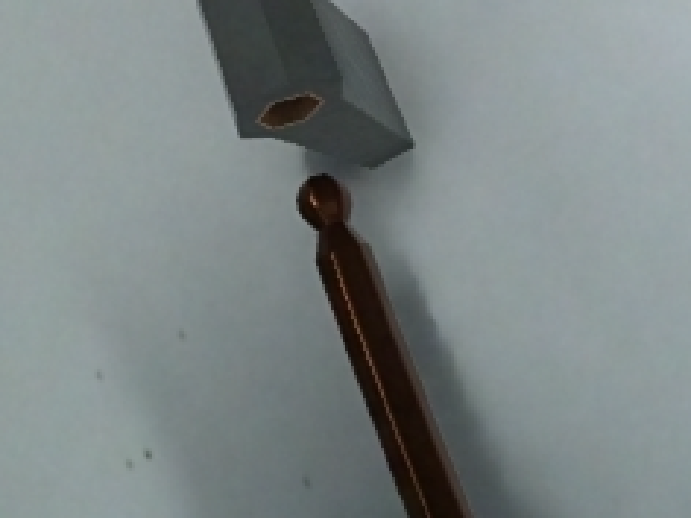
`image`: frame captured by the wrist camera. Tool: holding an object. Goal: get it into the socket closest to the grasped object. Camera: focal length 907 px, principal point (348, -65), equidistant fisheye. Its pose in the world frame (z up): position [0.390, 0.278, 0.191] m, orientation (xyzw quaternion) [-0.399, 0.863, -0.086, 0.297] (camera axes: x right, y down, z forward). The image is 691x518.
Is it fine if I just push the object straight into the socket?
Yes. It's lined up and straight, so guide it straight in.
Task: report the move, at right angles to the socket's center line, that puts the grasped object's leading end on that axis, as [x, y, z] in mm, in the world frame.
[0.1, 0.3, -0.1]
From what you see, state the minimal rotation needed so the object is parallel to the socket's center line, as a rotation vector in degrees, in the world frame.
[0, 1, 2]
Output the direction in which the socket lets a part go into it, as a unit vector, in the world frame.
[0.98, -0.21, 0.00]
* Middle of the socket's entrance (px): (290, 111)
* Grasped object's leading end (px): (316, 178)
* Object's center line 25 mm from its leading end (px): (369, 328)
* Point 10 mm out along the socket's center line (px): (310, 165)
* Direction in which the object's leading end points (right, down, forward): [-0.32, -0.78, 0.53]
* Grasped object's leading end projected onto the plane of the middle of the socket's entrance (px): (291, 110)
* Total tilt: 2°
